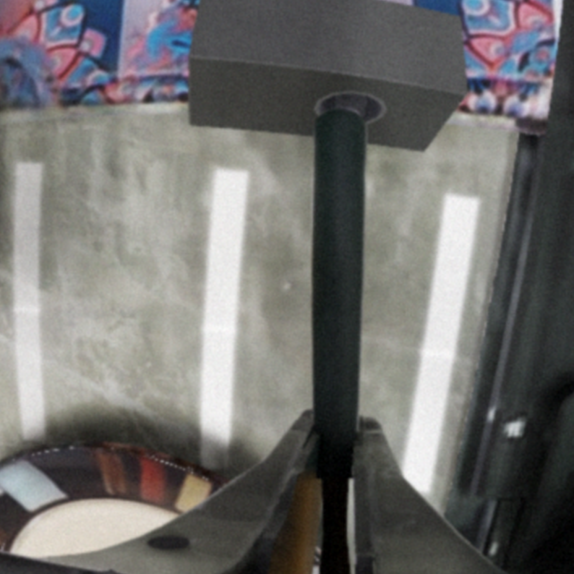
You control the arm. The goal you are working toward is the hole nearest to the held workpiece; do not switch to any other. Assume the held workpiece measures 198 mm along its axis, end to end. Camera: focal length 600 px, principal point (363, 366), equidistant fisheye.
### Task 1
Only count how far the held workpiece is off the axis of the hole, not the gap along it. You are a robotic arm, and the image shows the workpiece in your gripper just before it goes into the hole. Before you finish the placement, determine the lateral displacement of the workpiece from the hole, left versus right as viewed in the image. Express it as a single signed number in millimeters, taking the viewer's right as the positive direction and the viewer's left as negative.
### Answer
-3 mm
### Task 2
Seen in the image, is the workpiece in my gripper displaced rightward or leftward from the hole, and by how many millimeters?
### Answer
Leftward, 3 mm
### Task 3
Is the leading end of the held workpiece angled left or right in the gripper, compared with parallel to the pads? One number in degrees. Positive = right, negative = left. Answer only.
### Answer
-2
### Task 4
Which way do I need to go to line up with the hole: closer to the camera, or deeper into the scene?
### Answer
Deeper into the scene.
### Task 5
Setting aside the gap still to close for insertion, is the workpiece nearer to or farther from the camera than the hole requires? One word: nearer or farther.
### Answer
nearer
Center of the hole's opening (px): (350, 109)
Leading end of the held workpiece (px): (340, 113)
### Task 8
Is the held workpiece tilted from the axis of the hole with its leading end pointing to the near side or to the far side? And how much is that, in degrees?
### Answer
0°
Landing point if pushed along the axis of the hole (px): (341, 86)
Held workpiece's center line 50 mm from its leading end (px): (336, 300)
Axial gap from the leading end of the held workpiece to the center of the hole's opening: 8 mm
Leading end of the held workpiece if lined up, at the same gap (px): (349, 134)
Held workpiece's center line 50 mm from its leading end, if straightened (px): (335, 301)
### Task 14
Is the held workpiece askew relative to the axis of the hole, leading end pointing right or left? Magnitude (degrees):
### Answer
0°
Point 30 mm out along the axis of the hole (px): (348, 205)
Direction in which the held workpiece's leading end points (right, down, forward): [0.01, -0.99, 0.16]
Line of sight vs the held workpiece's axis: 56°
